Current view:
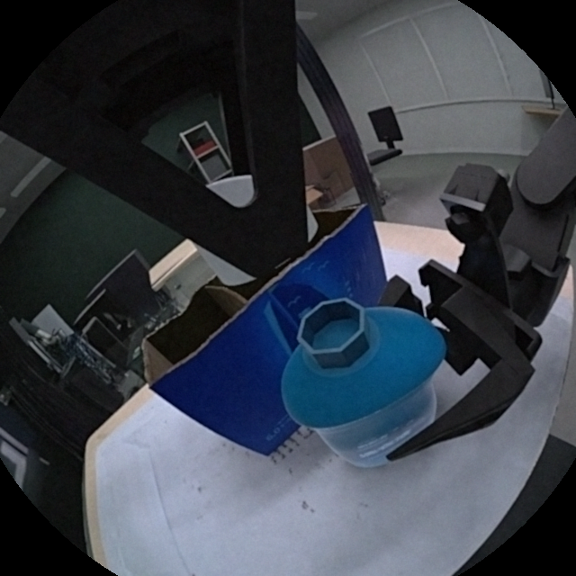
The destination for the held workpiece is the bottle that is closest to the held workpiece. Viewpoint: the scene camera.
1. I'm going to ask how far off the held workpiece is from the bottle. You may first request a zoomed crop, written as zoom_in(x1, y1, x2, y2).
zoom_in(180, 170, 440, 430)
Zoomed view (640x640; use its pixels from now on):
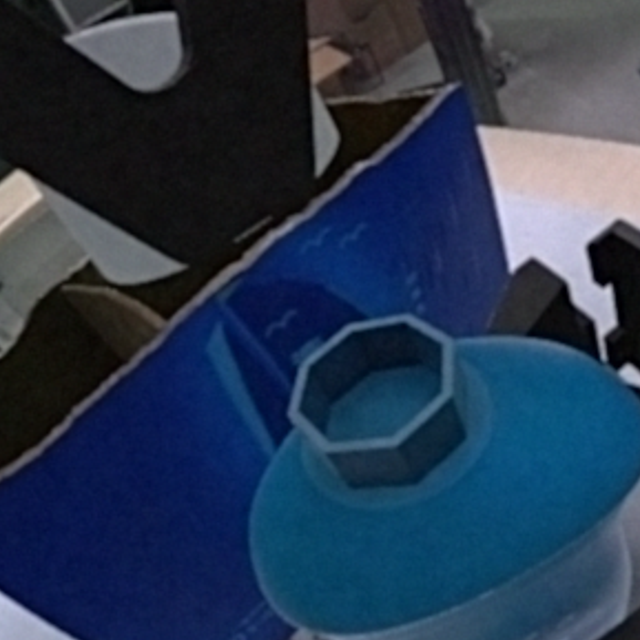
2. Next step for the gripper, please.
Swing the held workpiece's back end 2.8 deg to the near side, pivoting on its lower end. Shift the held workpiece 6 mm right and 3 mm to the near side. Then slide it straight on.
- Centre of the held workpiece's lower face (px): (214, 193)
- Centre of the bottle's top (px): (370, 378)
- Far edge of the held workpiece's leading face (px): (201, 161)
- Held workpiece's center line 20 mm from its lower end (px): (123, 46)
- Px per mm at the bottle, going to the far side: 4.8
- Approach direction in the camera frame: [0.43, 0.73, 0.53]
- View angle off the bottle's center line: 45.2 deg
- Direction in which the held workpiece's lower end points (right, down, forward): [0.46, 0.74, 0.48]
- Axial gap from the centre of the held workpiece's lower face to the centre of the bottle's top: 35 mm
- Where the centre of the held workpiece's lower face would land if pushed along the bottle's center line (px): (327, 385)
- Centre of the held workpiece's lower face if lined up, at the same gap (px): (265, 176)
